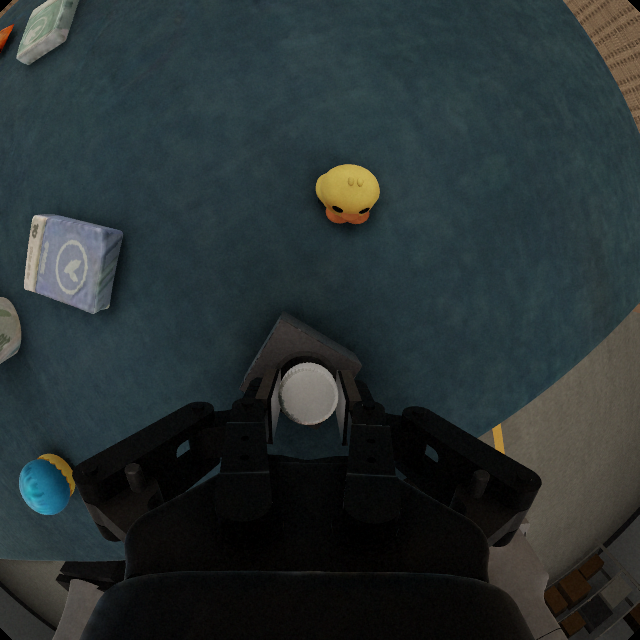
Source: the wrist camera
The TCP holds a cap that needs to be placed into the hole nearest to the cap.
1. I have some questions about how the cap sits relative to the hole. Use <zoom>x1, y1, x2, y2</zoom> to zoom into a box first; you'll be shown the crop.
<zoom>250, 310, 380, 440</zoom>
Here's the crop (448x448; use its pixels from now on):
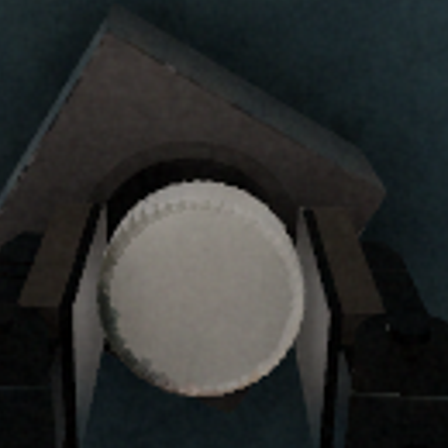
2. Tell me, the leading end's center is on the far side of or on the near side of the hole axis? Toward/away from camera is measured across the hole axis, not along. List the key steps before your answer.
Leading end at [200, 276], hole at [189, 248]
Gap along the axis ≈ 7.2 mm
Pushed straight in, it lands at [199, 257]
Its miss has a component of 9.4 px to the far side
Scale that way ≈ 5.73 px/mm
Offset = 9.4 / 5.73 = 1.6 mm
Final answer: Far side
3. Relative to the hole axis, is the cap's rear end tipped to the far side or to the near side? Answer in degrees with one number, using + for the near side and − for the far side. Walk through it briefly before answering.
Leading end at [200, 276]
10 mm back along its center line: [200, 289]
If it were straight, that would be at [203, 304]
The difference has a component of 14.2 px to the near side
At about 6.2 px/mm, that's 14.2 / 6.2 = 2.3 mm
Its rear end leans asin(2.3 / 10) = 13° that way, so its leading end points to the far side
Final answer: 13
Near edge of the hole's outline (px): [182, 157]
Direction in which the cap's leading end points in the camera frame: [-0.04, 0.03, 1.00]
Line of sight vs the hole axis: 23 degrees
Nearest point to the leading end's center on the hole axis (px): [190, 267]
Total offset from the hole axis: 2.2 mm
